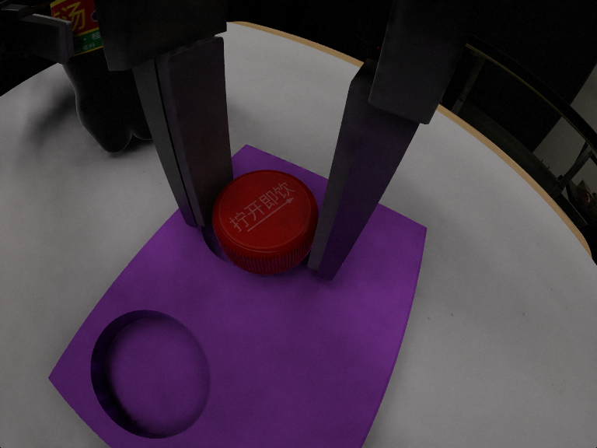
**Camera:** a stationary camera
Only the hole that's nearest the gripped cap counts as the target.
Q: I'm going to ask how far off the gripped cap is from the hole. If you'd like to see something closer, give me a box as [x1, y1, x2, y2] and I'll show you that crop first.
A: [130, 120, 390, 380]
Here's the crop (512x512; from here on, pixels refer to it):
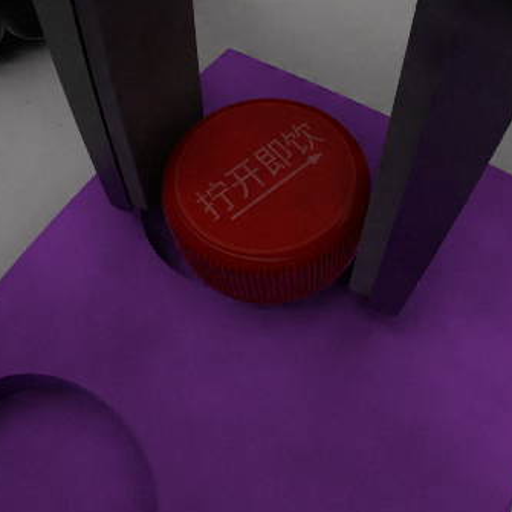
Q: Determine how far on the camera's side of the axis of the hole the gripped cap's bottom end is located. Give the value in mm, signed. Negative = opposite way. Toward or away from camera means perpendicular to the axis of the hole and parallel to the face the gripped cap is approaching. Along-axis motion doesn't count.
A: +5.2
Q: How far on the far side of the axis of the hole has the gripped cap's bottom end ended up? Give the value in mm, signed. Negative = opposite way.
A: -5.2
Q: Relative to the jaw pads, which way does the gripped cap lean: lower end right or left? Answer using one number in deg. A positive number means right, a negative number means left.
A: 0
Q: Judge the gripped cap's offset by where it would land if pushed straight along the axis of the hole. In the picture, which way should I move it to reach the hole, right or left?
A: left
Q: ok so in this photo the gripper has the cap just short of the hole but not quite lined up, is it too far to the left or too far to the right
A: too far to the right
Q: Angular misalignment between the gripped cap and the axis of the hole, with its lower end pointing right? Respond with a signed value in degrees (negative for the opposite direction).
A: +6
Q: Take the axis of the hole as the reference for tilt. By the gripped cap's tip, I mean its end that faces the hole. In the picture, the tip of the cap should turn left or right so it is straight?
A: left
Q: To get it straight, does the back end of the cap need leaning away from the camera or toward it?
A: Away from the camera
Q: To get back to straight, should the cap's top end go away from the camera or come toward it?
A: Away
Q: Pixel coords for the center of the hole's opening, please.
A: (245, 196)
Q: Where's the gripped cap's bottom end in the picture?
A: (269, 216)
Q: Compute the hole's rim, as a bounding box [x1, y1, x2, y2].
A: [140, 121, 350, 293]
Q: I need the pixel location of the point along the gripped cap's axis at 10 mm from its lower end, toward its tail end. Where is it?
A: (265, 180)
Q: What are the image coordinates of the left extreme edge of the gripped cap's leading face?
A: (176, 216)
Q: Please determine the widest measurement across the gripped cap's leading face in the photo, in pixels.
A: 187 px
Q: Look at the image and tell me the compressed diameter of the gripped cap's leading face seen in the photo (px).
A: 164 px
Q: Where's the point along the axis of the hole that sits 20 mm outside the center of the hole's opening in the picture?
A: (248, 108)
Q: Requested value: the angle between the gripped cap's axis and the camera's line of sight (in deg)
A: 30°
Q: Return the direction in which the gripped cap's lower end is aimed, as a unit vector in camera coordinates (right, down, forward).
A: [-0.05, 0.51, 0.86]
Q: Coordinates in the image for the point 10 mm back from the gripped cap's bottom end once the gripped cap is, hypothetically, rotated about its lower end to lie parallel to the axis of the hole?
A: (272, 176)
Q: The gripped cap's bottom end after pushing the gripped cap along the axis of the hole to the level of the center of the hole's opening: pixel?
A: (268, 223)
